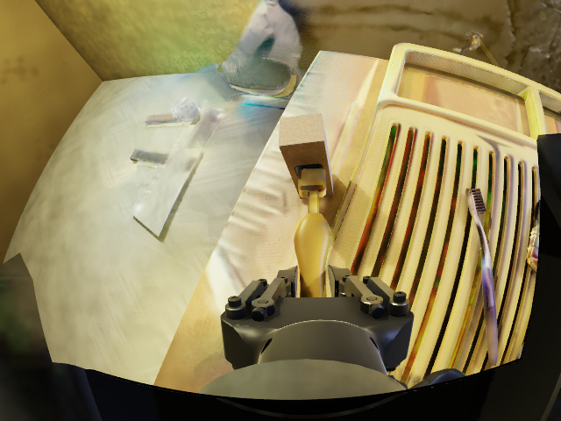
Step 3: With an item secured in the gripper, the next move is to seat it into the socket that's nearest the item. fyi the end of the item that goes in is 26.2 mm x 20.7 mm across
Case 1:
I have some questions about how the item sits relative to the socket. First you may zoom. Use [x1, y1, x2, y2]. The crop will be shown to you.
[250, 150, 410, 310]
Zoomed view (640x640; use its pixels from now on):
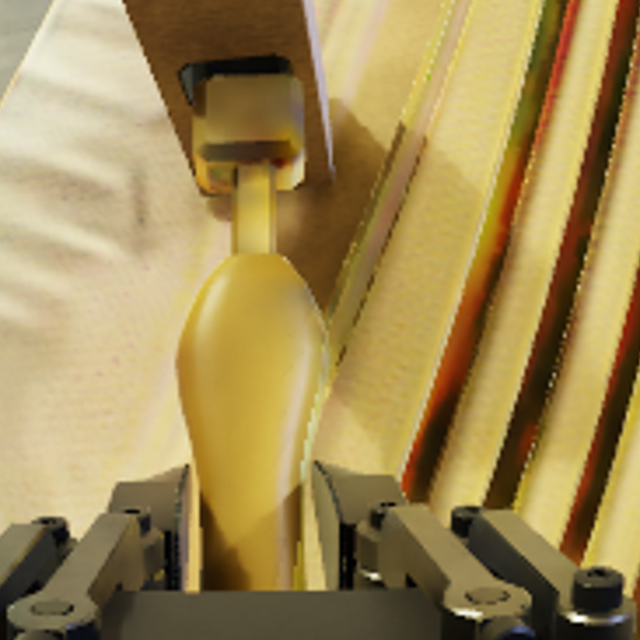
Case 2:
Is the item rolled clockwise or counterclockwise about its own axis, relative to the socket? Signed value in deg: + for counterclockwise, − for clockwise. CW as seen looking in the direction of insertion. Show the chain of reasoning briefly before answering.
Across its leading end, its midline runs from [201, 93] to [295, 89]
Matched to the socket, that would run from [202, 96] to [295, 86]
So it's rolled about 7° clockwise
=> -7
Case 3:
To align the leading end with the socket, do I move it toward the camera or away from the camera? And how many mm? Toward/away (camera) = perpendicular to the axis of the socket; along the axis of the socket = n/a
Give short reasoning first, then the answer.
Leading end at [248, 91], socket at [237, 83]
Gap along the axis ≈ 9.7 mm
Pushed straight in, it lands at [247, 58]
Its miss has a component of 24.7 px toward the camera
Scale that way ≈ 2.16 px/mm
Offset = 24.7 / 2.16 = 11.4 mm
=> away, 11.4 mm
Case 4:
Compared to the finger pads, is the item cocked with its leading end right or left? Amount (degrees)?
0 degrees
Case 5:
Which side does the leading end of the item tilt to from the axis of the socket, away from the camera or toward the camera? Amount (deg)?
away, 2 degrees
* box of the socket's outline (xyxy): [177, 54, 294, 109]
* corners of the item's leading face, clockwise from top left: [199, 72], [295, 68], [294, 108], [203, 112]
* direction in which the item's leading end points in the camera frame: [0.02, -0.90, 0.45]
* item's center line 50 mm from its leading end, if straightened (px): [255, 283]
